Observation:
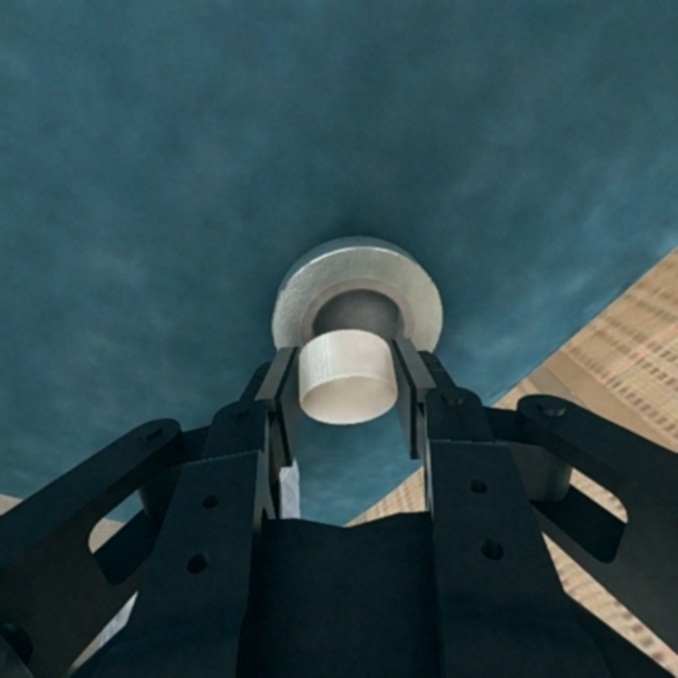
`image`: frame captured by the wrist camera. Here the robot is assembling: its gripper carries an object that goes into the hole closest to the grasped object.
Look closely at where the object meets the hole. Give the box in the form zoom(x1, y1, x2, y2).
zoom(210, 220, 440, 450)
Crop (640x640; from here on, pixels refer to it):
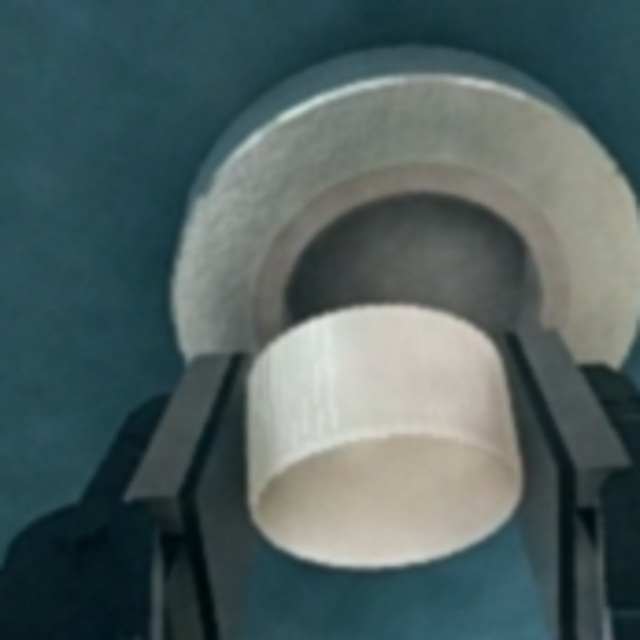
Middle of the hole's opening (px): (413, 312)
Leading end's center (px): (374, 387)
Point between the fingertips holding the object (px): (381, 431)
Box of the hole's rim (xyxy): [282, 191, 541, 416]
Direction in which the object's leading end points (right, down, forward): [-0.08, -0.77, 0.64]
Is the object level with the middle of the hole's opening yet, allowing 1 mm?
No
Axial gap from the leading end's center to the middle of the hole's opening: 13.7 mm
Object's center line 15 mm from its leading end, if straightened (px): (386, 464)
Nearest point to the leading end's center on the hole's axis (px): (426, 367)
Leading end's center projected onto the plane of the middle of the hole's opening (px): (366, 331)
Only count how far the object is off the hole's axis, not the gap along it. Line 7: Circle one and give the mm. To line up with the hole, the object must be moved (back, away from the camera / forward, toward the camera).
Forward, toward the camera, 1.6 mm
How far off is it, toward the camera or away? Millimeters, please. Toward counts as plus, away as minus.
-1.6 mm
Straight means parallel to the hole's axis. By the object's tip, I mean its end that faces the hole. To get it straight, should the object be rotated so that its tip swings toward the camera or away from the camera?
Away from the camera
